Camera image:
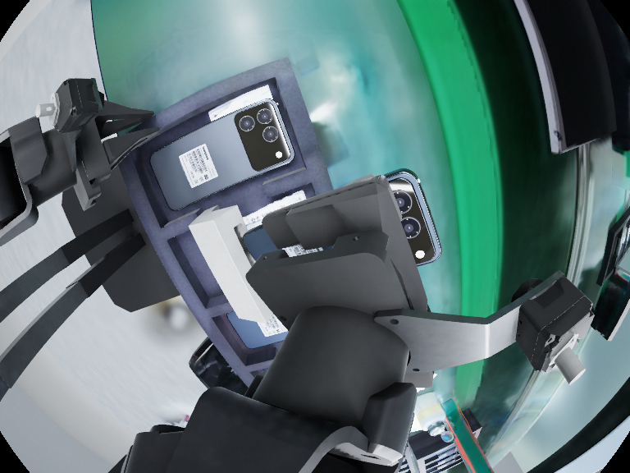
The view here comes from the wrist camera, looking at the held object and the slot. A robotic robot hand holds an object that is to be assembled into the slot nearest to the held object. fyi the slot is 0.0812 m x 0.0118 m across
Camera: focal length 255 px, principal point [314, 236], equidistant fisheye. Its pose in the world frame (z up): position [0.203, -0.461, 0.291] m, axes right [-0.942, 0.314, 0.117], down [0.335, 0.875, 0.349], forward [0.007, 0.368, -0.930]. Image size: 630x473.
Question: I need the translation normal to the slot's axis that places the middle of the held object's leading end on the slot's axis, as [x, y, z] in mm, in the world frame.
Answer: [1.8, -7.4, 2.6]
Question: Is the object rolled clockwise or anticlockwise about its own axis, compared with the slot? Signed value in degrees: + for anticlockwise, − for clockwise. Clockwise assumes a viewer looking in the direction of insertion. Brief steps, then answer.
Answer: Across its leading end, its midline runs from [243, 240] to [280, 290]
Matched to the slot, that would run from [245, 238] to [279, 292]
So it's rolled about 6° anticlockwise
=> 6
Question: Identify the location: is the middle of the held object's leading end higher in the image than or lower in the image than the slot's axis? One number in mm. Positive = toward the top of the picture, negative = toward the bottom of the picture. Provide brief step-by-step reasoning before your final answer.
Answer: Leading end at [262, 266], slot at [254, 262]
Gap along the axis ≈ 4.8 mm
Pushed straight in, it lands at [259, 266]
Its miss has a component of 4.6 px toward the bottom of the picture
Scale that way ≈ 1.02 px/mm
Offset = 4.6 / 1.02 = 4.5 mm
=> -4.5
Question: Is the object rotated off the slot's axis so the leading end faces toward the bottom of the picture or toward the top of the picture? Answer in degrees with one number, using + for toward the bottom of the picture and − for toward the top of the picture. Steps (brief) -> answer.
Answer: Leading end at [262, 266]
50 mm back along its center line: [303, 254]
If it were straight, that would be at [304, 266]
The difference has a component of 11.5 px toward the top of the picture
At about 1.16 px/mm, that's 11.5 / 1.16 = 9.9 mm
Its rear end leans asin(9.9 / 50) = 11° that way, so its leading end points toward the bottom of the picture
=> 11
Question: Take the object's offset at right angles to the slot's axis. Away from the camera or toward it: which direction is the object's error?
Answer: Away from the camera.
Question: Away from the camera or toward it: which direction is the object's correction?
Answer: Toward the camera.
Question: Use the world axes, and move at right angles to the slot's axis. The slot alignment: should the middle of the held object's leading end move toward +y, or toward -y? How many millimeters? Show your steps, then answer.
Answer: Move toward the bottom of the picture ≈ -4.5 mm, along [0.30, 0.84, 0.45]
Move further from the camera ≈ -6.6 mm, along [-0.47, 0.54, -0.70]
y: -4.5 × 0.84 + -6.6 × 0.54 = -7.3 mm
=> -y, 7.3 mm
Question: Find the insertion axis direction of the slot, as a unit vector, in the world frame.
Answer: [0.83, 0.00, -0.56]
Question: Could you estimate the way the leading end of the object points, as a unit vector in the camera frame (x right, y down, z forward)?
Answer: [-0.82, 0.28, 0.50]
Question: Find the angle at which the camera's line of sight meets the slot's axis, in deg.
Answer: 44 degrees
